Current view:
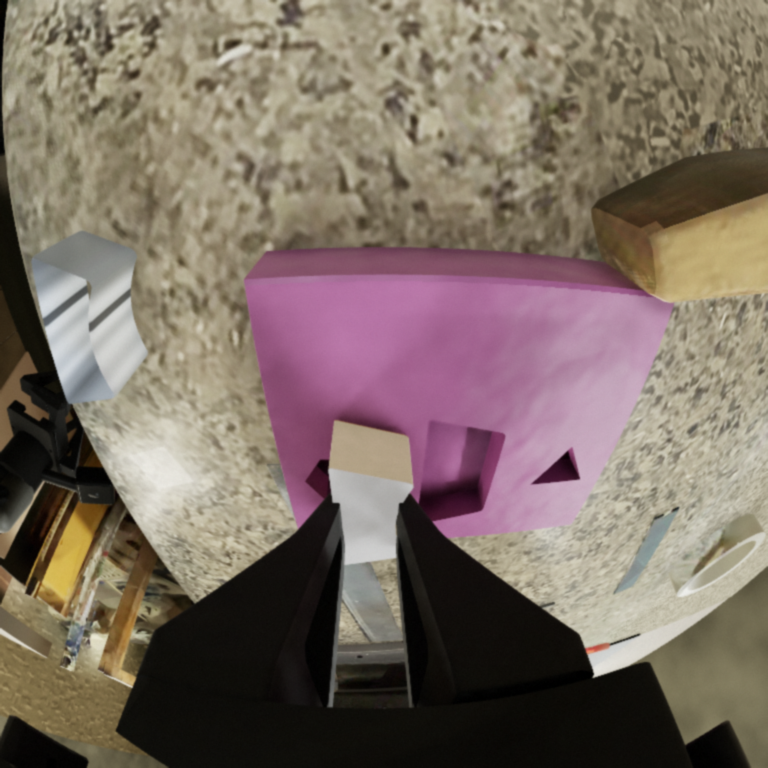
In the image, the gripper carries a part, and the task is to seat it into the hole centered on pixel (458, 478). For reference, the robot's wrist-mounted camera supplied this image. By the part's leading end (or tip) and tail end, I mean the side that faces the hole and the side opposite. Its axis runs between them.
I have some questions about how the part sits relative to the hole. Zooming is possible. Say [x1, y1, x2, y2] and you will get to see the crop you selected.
[150, 370, 540, 760]
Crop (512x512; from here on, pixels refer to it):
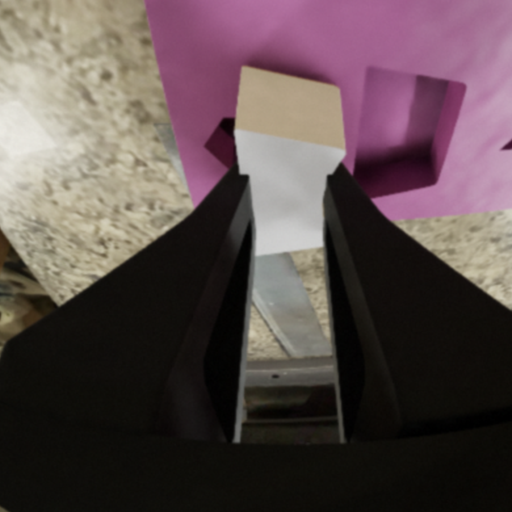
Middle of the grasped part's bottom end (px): (292,141)
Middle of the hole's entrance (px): (404,142)
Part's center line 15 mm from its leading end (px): (292,193)
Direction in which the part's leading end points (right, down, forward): [-0.02, -0.58, 0.82]
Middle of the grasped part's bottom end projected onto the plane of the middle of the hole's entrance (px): (292,138)
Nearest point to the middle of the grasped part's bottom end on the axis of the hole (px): (405,145)
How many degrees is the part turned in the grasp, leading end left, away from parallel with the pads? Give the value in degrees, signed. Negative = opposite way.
0
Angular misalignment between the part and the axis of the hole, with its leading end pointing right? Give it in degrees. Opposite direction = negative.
+1
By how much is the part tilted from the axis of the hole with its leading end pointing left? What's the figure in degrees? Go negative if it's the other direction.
-1
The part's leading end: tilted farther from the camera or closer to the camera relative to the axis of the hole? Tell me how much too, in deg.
Farther, 1 deg
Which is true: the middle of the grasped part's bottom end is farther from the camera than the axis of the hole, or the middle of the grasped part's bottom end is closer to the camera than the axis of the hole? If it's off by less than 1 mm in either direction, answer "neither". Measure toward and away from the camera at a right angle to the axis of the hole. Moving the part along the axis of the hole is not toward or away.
Closer
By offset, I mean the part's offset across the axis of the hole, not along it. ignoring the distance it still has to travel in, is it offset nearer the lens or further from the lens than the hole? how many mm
nearer the lens, 6.8 mm
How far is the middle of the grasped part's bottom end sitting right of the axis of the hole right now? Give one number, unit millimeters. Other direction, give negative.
-27.1
